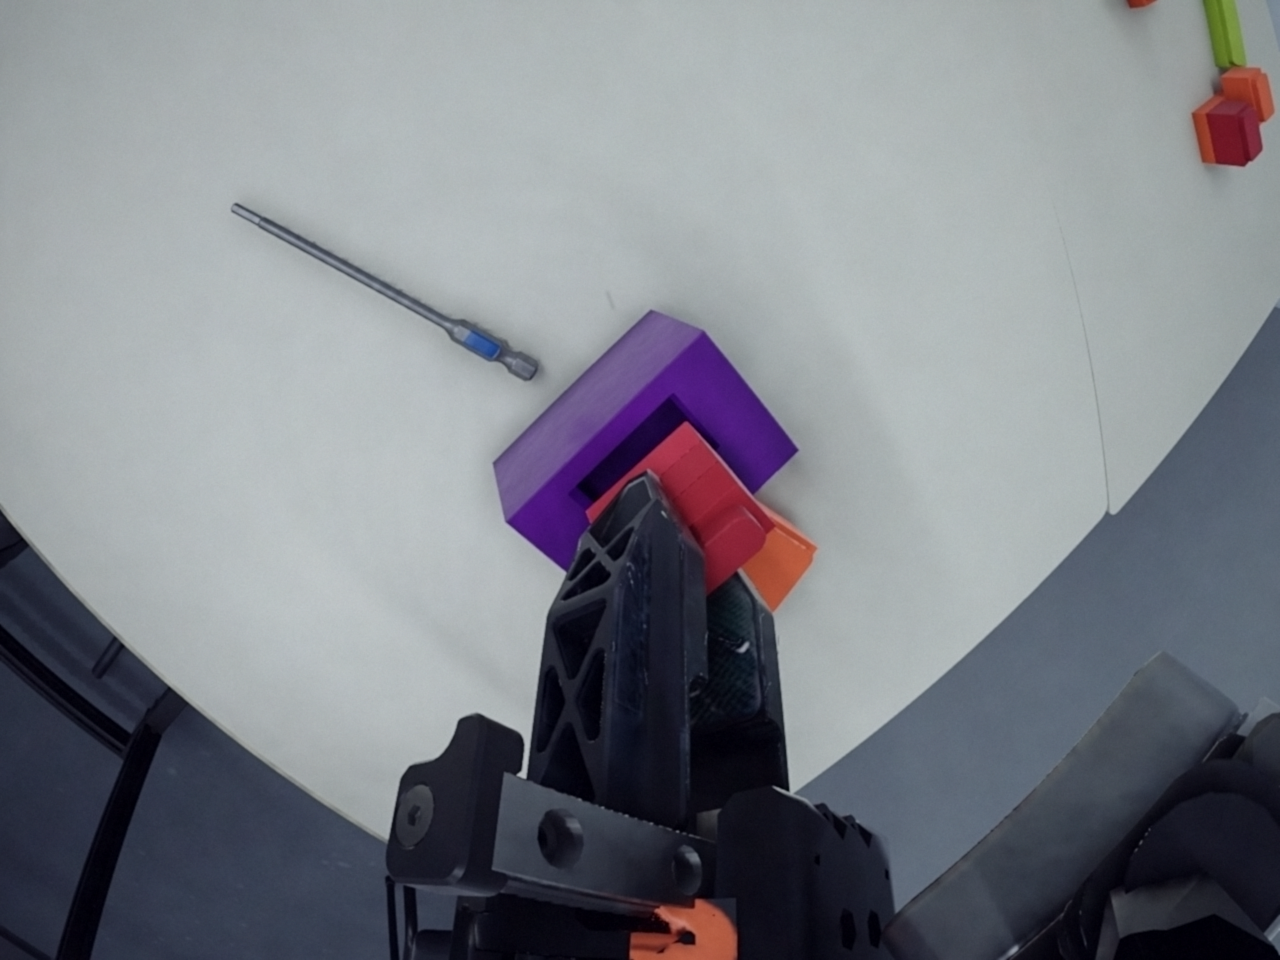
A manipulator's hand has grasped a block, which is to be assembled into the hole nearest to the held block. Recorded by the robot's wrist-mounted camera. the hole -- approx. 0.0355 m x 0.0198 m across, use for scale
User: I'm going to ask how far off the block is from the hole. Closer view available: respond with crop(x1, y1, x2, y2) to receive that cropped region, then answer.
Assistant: crop(450, 270, 780, 600)
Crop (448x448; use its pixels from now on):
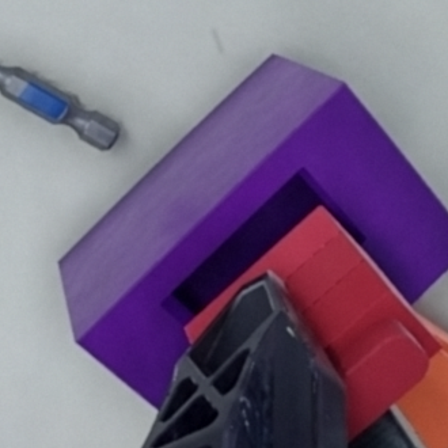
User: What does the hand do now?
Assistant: Tilt the block's back end 8 deg up in the image, pivoting on its leading end. Then guide it straight in.
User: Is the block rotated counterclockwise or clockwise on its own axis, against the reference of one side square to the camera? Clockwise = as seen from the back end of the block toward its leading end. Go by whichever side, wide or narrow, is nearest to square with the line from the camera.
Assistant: counterclockwise
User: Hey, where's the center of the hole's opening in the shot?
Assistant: (265, 270)
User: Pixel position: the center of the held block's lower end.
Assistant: (278, 292)
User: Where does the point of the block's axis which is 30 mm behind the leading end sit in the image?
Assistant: (341, 395)
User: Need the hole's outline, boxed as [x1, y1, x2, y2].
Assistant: [158, 165, 367, 368]
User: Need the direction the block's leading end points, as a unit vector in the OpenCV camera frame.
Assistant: [-0.28, -0.49, 0.82]
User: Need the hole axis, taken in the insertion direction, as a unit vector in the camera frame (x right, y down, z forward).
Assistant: [-0.28, -0.36, 0.89]
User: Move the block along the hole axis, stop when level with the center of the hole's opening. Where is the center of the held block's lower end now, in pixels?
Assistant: (263, 273)
